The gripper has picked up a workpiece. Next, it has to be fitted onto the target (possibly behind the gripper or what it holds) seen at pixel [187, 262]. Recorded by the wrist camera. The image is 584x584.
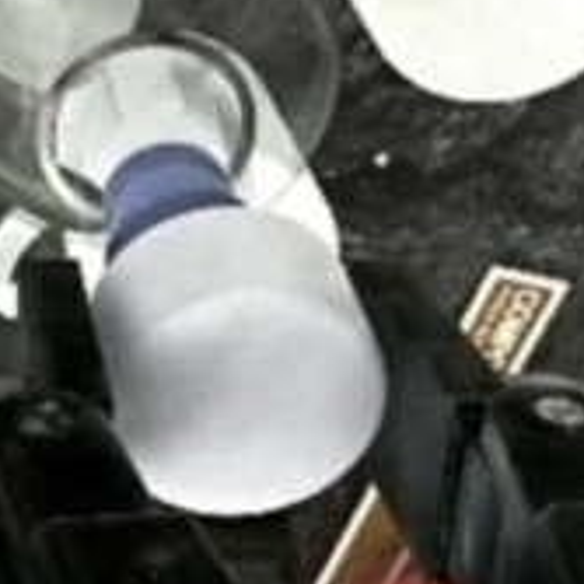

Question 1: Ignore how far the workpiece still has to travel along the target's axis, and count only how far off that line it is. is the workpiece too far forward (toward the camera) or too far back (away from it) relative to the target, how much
too far back, 3.3 mm
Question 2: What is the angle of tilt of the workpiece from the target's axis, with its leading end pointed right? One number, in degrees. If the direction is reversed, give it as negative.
-0.4
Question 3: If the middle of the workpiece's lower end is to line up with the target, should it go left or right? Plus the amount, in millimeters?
1.6 mm left
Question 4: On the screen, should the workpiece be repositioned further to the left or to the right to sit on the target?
It should be repositioned further to the left.
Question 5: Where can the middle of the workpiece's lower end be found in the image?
(217, 318)
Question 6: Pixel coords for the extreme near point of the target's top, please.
(166, 194)
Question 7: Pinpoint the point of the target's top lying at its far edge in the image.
(206, 326)
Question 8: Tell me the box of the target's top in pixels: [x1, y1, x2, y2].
[104, 190, 269, 329]
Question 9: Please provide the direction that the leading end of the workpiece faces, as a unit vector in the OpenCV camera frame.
[-0.05, -0.49, 0.87]
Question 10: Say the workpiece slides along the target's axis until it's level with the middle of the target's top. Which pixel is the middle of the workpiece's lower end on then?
(205, 279)
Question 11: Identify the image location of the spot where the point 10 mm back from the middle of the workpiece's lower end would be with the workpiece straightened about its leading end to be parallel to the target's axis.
(233, 370)
